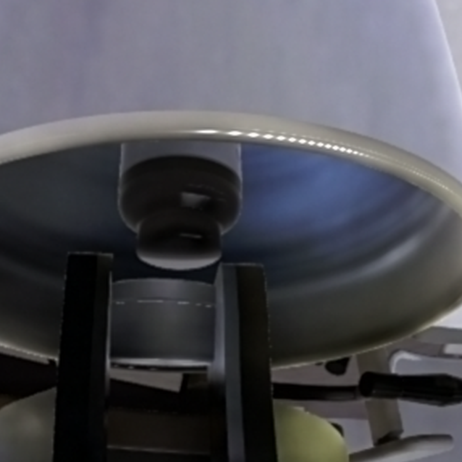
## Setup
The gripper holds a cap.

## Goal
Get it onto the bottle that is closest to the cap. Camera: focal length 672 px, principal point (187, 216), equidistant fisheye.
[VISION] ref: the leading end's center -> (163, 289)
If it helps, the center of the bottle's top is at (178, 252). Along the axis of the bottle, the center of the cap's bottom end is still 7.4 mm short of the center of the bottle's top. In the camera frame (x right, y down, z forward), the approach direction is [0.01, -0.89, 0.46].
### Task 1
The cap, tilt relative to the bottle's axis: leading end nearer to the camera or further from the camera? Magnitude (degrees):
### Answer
11 degrees nearer
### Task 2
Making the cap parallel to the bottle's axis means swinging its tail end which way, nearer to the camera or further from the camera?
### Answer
Nearer
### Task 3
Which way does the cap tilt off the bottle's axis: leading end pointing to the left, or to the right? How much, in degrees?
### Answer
0 degrees
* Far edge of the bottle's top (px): (178, 269)
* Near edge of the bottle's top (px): (179, 234)
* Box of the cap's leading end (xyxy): [105, 278, 222, 298]
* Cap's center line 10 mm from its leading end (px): (162, 343)
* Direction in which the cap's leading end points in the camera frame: [0.02, -0.96, 0.28]
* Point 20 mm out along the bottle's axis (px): (177, 356)
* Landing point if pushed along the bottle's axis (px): (164, 252)
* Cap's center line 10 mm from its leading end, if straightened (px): (162, 341)
